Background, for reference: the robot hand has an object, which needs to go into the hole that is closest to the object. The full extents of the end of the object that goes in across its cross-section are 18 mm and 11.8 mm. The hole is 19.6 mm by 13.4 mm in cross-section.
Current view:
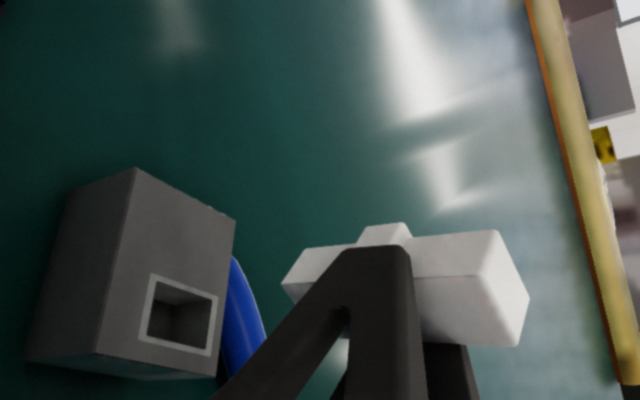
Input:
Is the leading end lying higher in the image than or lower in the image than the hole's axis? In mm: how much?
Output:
1 mm higher
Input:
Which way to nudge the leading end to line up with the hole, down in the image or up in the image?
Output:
down
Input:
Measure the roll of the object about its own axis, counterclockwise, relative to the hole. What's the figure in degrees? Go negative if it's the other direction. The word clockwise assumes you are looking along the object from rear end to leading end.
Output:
-29.7
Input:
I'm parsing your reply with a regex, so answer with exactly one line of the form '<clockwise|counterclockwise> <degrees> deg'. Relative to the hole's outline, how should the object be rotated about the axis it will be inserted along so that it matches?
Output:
counterclockwise 29.7 deg
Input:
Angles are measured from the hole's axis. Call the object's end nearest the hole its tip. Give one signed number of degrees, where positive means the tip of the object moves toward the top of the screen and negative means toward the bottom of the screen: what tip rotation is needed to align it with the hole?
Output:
-4.7
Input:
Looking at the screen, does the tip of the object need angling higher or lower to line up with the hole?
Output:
Lower
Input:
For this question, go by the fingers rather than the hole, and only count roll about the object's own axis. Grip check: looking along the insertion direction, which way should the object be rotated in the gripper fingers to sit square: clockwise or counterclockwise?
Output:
Counterclockwise
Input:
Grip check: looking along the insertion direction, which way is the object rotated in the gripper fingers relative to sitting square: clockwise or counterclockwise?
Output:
Clockwise
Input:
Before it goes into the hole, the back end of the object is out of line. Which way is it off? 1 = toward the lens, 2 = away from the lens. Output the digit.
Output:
1
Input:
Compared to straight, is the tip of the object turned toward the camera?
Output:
No
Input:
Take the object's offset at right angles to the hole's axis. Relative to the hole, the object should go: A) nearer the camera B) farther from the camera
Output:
A
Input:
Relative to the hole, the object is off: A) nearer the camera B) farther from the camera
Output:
B
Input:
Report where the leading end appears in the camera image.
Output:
(310, 293)
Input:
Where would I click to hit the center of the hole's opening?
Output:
(181, 316)
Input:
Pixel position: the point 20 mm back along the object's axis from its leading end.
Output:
(379, 291)
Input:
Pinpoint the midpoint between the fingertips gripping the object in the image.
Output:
(401, 273)
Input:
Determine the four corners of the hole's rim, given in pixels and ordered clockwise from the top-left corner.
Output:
(156, 280), (212, 300), (205, 349), (146, 335)
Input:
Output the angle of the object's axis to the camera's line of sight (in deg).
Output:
47.2
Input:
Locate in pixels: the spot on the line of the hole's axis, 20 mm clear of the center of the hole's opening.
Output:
(240, 308)
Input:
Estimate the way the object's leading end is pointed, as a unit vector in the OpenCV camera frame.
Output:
[-0.75, 0.14, 0.65]
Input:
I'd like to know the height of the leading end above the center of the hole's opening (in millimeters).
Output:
34
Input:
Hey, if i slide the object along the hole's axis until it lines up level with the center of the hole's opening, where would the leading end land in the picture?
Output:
(206, 307)
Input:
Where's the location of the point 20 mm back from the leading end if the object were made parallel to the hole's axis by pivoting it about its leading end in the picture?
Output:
(385, 282)
